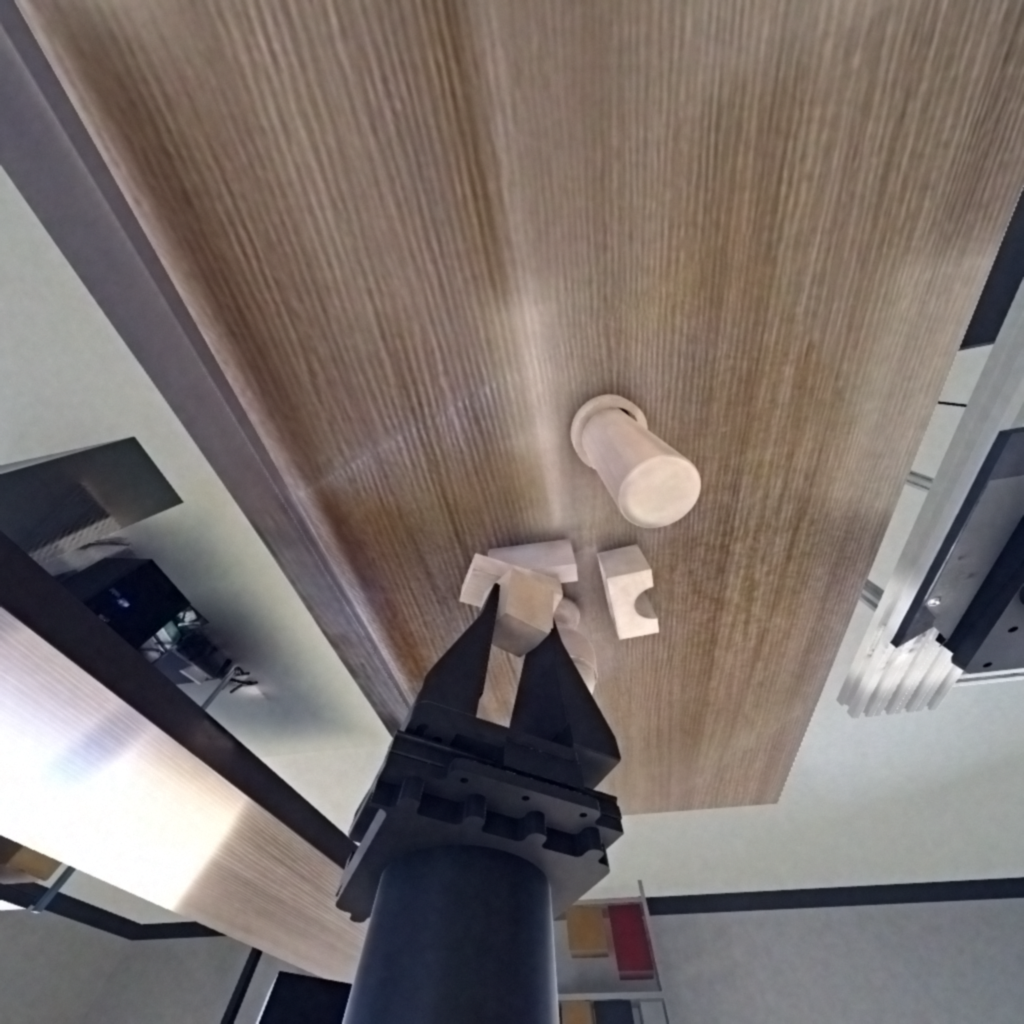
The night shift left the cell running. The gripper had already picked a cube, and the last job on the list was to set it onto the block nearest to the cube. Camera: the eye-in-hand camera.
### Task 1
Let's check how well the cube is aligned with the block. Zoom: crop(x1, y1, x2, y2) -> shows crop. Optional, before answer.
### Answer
crop(430, 430, 660, 660)
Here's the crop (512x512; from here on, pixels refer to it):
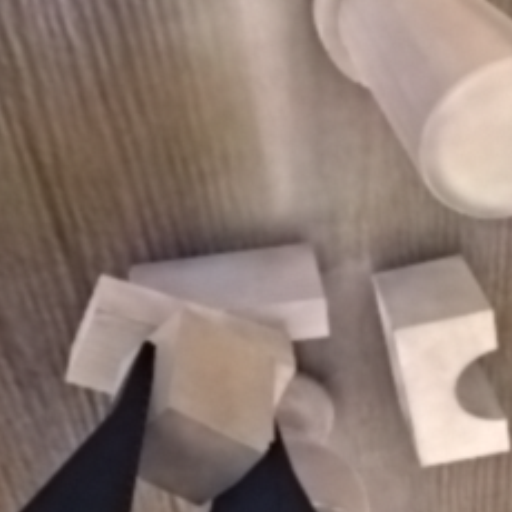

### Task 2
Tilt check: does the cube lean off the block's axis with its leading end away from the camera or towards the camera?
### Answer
Towards

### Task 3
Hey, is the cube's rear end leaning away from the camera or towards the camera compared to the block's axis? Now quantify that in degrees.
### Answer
Away, 6 degrees

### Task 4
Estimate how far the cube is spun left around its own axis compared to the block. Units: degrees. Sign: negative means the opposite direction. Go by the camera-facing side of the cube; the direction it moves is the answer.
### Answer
-12

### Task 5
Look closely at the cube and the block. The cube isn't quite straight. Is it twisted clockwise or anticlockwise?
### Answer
clockwise

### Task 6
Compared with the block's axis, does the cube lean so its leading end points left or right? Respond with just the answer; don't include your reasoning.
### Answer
Right

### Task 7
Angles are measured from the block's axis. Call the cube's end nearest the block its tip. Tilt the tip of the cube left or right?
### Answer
Left

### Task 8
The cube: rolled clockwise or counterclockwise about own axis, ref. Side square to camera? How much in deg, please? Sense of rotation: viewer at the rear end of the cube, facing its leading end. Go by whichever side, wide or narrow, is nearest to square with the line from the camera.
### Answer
Clockwise, 28 degrees

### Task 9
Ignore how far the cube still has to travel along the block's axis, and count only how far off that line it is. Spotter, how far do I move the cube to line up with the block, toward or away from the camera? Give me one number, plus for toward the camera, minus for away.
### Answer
-14 mm
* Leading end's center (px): (196, 359)
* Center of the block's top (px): (181, 375)
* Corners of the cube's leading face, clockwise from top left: (178, 301), (276, 356), (213, 410), (121, 361)
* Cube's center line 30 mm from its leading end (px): (182, 457)
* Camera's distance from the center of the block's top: 21.7 cm
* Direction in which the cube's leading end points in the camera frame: [0.13, -0.57, 0.81]
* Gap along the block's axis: 9 mm
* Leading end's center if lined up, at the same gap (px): (181, 397)
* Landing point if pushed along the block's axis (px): (196, 337)
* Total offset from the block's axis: 14 mm
